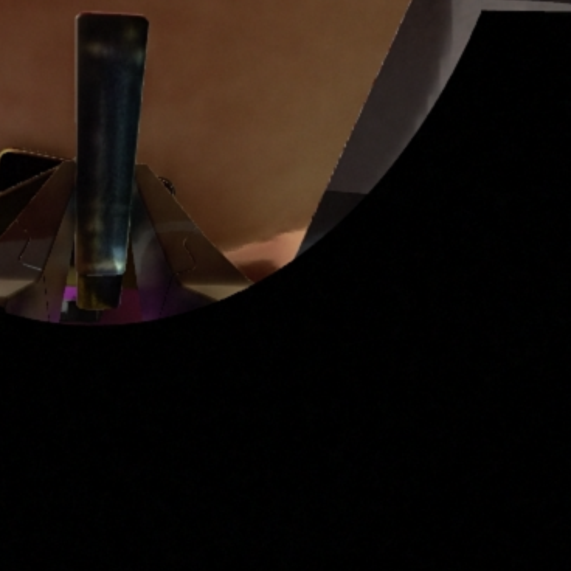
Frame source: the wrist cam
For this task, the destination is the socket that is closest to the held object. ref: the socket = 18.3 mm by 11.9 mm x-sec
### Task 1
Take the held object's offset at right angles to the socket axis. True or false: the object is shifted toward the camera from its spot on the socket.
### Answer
True

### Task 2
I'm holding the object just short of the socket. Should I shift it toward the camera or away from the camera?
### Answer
I should shift it away from the camera.

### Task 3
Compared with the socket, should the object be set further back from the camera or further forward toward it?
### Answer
Further back

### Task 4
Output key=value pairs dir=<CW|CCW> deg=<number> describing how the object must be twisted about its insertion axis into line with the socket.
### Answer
dir=CW deg=4.8

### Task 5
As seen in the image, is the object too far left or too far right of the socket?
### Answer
Too far right

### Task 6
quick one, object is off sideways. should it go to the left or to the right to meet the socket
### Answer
to the left

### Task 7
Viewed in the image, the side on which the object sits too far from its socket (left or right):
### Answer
Right
